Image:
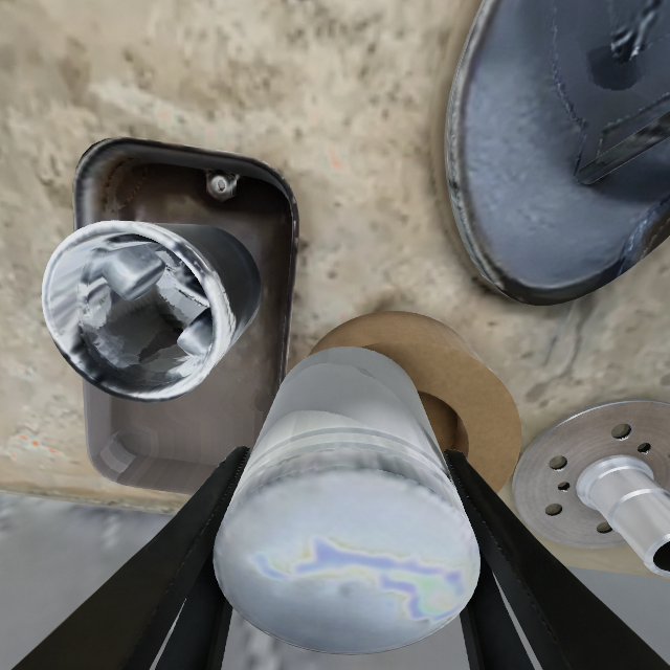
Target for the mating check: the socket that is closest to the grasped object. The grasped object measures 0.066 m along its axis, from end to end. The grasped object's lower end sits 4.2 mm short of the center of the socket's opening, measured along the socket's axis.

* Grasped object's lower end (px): (347,415)
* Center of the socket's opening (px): (398,451)
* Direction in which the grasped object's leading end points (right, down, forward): [0.03, -0.35, 0.94]
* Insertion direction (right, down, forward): [0.05, -0.35, 0.94]
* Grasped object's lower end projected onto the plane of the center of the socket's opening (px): (347,409)

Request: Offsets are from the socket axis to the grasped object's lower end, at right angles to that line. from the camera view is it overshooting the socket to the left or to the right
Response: to the left

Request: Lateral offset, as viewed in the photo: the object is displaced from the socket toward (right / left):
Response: Left

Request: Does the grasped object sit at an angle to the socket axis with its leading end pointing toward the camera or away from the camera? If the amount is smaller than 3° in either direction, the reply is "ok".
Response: ok

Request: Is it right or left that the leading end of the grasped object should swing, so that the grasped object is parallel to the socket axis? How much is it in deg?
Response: Right, 1.3°

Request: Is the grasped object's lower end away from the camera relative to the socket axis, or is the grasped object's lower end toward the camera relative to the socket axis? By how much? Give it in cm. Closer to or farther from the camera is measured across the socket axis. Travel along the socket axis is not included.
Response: Toward, 2.3 cm

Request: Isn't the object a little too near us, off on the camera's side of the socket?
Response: Yes
